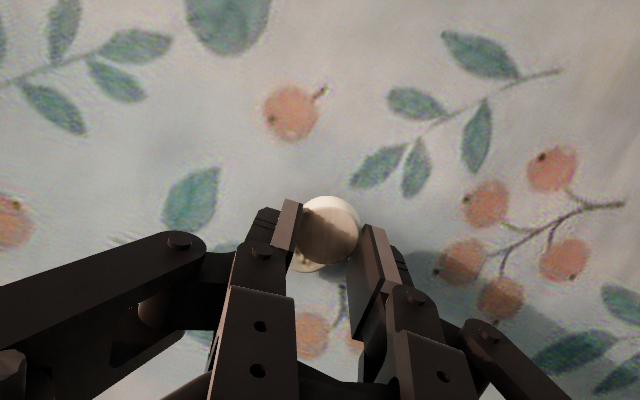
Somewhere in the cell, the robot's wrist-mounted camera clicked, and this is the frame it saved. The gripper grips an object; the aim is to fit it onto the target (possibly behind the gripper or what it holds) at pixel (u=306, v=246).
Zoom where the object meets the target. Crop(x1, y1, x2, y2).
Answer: crop(250, 110, 430, 290)
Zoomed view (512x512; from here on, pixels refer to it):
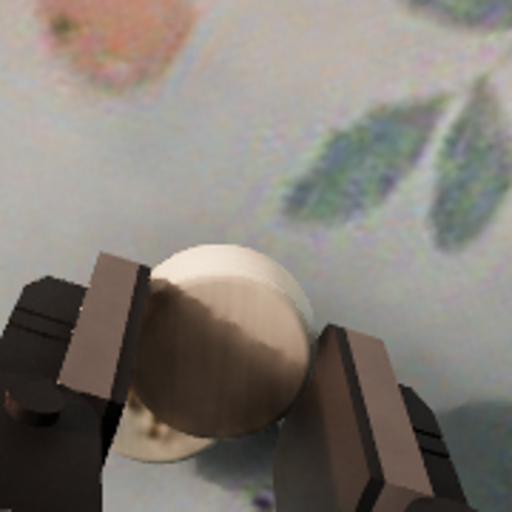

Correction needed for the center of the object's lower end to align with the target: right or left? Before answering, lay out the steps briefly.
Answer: Leading end at (219,325), target at (160,389)
Gap along the axis ≈ 5.3 mm
Pushed straight on, it lands at (217,312)
Its miss has a component of 62.9 px right
Scale that way ≈ 7.24 px/mm
Offset = 62.9 / 7.24 = 8.7 mm
=> left

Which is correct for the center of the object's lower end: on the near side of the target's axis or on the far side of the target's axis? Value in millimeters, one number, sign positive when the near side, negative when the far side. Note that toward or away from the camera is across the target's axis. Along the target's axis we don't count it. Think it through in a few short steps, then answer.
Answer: Leading end at (219,325), target at (160,389)
Gap along the axis ≈ 5.3 mm
Pushed straight on, it lands at (217,312)
Its miss has a component of 71.7 px to the near side
Scale that way ≈ 6.81 px/mm
Offset = 71.7 / 6.81 = 10.5 mm
=> 10.5

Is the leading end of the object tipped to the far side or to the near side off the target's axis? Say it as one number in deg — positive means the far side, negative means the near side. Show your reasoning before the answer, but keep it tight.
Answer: Leading end at (219,325)
10 mm back along its center line: (220,360)
If it were straight, that would be at (224,351)
The difference has a component of 8.4 px to the far side
At about 7.6 px/mm, that's 8.4 / 7.6 = 1.1 mm
Its back end leans asin(1.1 / 10) = 6° that way, so its leading end points to the near side
=> -6

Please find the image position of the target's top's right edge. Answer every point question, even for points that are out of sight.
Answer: (246,382)

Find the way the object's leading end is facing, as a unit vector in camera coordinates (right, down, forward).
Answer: [0.01, -0.37, 0.93]
